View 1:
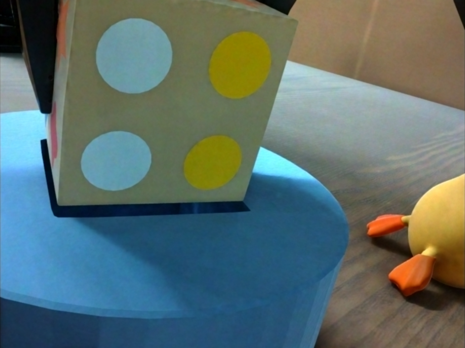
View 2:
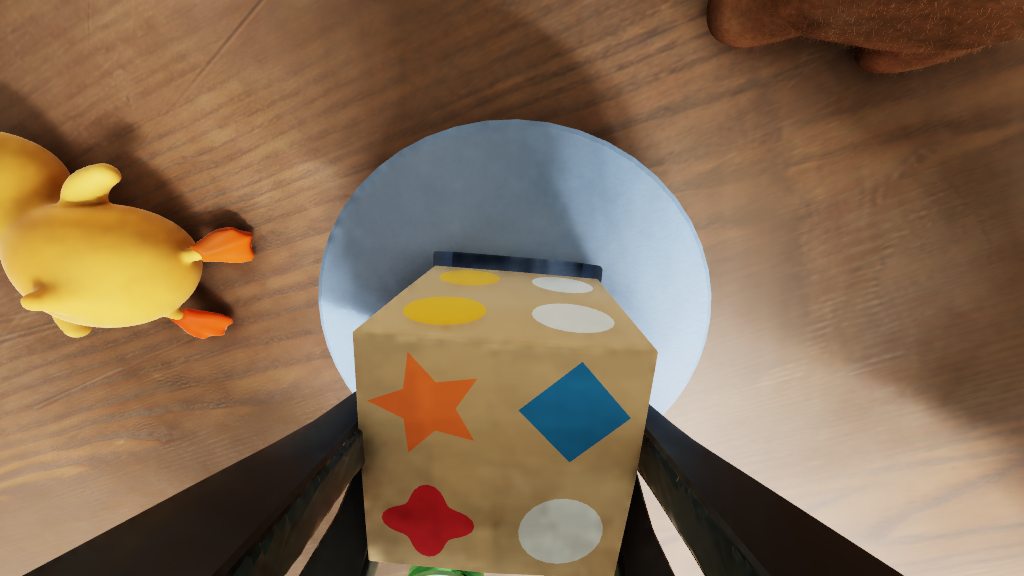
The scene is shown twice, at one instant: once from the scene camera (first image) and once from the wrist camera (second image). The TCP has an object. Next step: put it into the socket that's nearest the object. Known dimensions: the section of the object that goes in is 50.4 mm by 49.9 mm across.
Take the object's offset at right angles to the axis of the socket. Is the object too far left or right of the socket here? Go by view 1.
left

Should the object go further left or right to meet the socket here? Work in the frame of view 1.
right

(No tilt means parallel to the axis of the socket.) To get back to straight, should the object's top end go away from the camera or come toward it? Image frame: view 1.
Away

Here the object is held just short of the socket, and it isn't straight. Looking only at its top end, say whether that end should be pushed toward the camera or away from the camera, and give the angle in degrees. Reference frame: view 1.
Away from the camera, 6°

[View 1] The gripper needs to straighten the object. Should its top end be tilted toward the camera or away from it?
away

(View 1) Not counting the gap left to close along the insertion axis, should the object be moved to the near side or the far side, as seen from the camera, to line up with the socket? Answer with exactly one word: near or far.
near

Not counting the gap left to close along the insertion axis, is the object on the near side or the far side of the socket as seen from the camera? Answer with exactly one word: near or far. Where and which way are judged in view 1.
far

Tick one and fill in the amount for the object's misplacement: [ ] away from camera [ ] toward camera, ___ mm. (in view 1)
Away from camera, 3.2 mm
